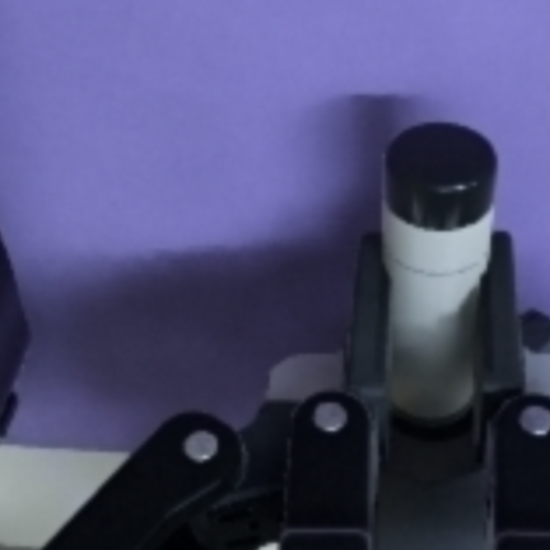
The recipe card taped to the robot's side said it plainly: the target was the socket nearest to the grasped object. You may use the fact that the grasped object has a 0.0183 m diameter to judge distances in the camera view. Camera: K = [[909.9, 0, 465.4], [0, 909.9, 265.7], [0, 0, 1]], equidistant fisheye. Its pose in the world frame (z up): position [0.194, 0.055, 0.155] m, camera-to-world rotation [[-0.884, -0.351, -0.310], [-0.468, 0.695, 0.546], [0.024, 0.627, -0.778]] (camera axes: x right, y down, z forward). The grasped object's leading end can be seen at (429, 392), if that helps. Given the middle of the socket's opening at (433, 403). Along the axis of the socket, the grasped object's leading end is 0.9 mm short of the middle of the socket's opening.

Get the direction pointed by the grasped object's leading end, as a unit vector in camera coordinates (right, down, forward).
[-0.06, 0.72, 0.69]
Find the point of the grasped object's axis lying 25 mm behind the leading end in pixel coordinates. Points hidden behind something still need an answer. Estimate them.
(433, 306)
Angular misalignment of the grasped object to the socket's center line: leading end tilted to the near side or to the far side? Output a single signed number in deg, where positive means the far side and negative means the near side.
4.8
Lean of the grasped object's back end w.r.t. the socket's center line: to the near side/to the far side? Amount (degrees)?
4.8° to the near side
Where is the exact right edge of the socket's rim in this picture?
(482, 404)
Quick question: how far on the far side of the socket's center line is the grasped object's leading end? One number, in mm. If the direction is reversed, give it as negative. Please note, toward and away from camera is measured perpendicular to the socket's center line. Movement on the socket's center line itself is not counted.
2.3
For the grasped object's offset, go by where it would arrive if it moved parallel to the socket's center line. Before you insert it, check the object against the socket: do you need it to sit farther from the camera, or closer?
Closer
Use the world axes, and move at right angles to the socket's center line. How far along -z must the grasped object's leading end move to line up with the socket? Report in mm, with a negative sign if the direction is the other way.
-2.3
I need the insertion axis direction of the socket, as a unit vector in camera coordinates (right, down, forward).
[-0.05, 0.78, 0.63]
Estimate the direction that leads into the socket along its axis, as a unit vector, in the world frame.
[-0.43, 0.90, 0.00]
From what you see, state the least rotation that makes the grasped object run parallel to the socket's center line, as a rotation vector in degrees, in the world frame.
[4, 2, 1]
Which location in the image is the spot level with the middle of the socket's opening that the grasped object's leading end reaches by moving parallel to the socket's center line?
(429, 395)
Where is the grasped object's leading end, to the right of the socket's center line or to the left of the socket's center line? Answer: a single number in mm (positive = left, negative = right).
0.7
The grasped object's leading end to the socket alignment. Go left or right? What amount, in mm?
0.7 mm right
